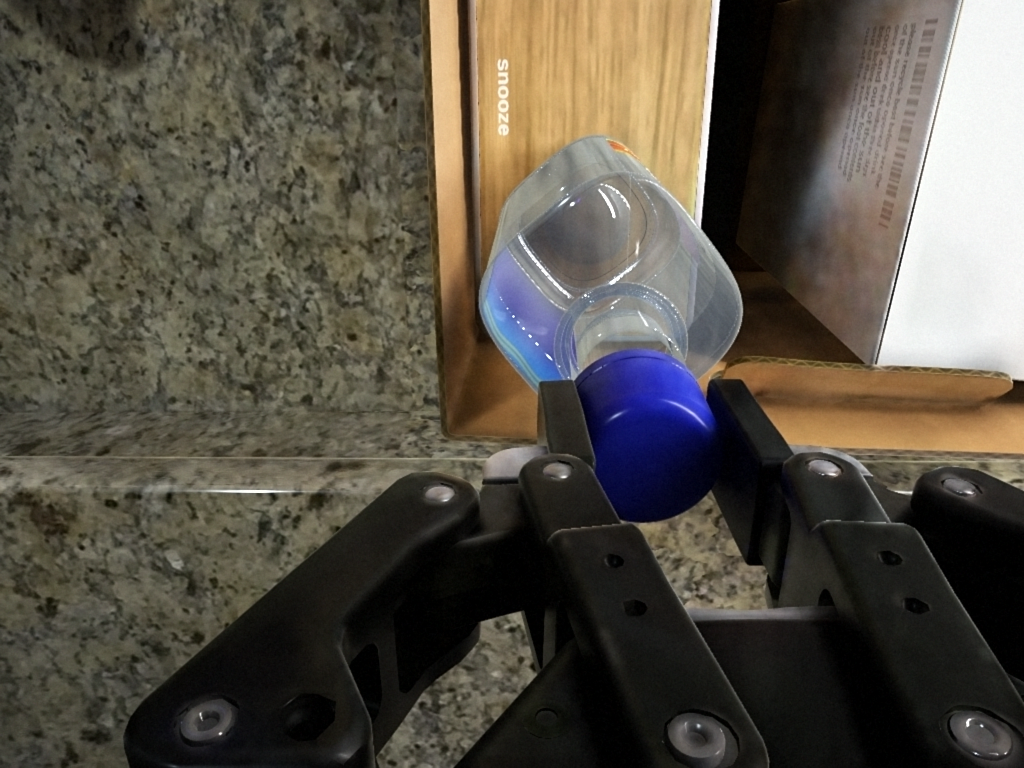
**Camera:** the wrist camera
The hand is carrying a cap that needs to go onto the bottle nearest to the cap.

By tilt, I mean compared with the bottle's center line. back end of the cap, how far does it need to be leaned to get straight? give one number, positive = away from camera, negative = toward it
-6°
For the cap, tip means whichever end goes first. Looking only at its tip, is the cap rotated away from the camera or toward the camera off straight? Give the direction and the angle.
Toward the camera, 6°
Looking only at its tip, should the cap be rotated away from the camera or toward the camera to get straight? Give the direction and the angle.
Away from the camera, 6°
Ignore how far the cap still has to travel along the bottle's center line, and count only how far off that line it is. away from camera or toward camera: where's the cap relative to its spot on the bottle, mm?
away from camera, 5.9 mm
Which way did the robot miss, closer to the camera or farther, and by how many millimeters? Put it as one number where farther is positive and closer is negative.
+5.9 mm
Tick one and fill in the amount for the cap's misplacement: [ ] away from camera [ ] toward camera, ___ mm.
Away from camera, 5.9 mm
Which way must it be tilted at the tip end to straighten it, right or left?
right
